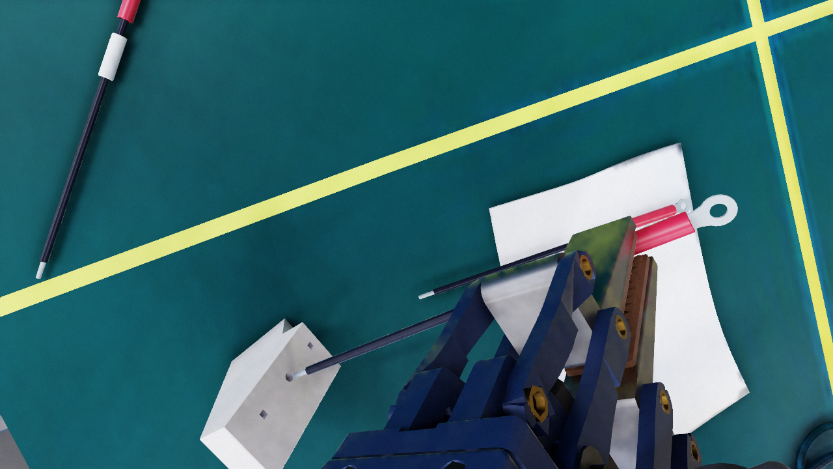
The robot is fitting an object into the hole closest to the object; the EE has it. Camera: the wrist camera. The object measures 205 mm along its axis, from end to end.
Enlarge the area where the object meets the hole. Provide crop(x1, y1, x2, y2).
crop(240, 340, 340, 440)
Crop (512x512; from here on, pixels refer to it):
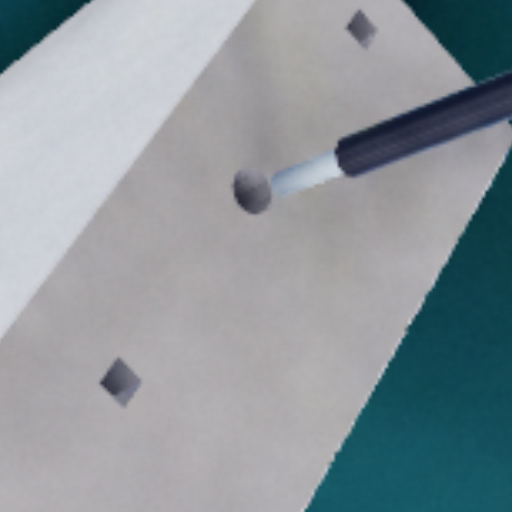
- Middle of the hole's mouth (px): (252, 190)
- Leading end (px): (279, 184)
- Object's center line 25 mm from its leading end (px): (463, 113)
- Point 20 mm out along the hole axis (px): (391, 118)
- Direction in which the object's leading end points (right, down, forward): [-0.80, 0.39, 0.46]
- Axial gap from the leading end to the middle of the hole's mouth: 2 mm
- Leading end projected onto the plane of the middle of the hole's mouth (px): (265, 191)
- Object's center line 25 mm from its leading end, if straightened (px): (456, 92)
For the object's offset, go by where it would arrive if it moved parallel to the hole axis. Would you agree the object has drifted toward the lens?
No
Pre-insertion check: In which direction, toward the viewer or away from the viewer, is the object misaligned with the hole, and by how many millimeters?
Away from the viewer, 2 mm
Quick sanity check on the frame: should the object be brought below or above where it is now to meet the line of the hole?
Above
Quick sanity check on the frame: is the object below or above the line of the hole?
Below
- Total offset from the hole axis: 2 mm
